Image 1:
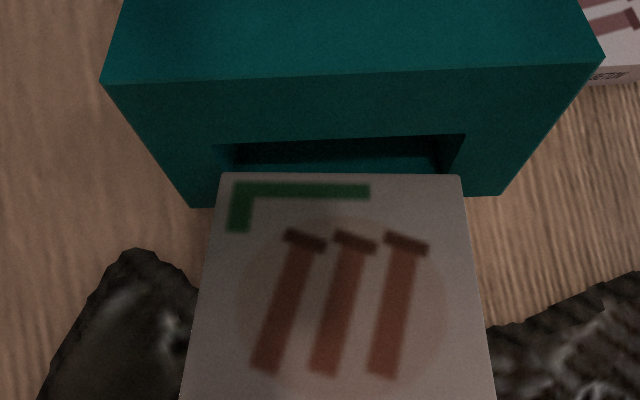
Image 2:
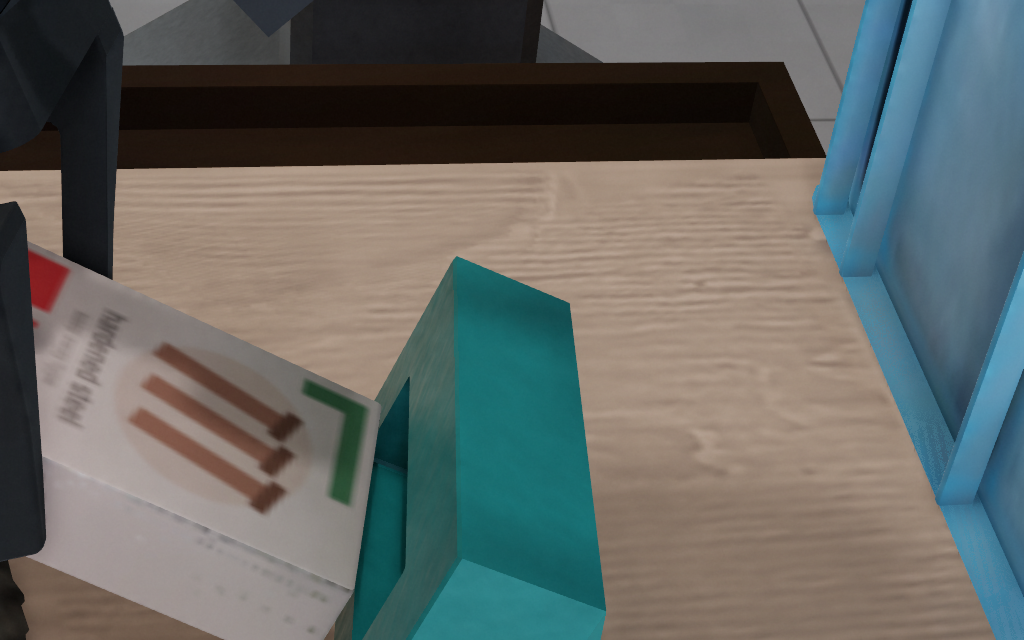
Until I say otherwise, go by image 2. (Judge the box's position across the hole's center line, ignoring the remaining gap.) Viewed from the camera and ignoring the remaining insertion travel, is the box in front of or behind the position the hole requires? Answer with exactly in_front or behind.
behind
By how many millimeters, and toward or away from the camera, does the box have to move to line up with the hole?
5 mm toward the camera.
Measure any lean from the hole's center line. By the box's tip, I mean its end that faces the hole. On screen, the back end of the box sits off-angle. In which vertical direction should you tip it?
Down
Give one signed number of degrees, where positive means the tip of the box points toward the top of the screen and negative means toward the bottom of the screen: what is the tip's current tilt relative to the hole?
-3
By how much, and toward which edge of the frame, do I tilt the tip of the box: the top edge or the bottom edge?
3° toward the top edge
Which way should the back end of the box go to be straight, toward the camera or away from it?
Toward the camera, by 2°.
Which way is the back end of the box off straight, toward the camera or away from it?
Away from the camera, by 2°.
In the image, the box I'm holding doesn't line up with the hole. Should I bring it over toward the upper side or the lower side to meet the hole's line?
upper
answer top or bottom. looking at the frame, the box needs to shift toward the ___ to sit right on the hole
top
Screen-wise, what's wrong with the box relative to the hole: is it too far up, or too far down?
It's too far down on the screen.
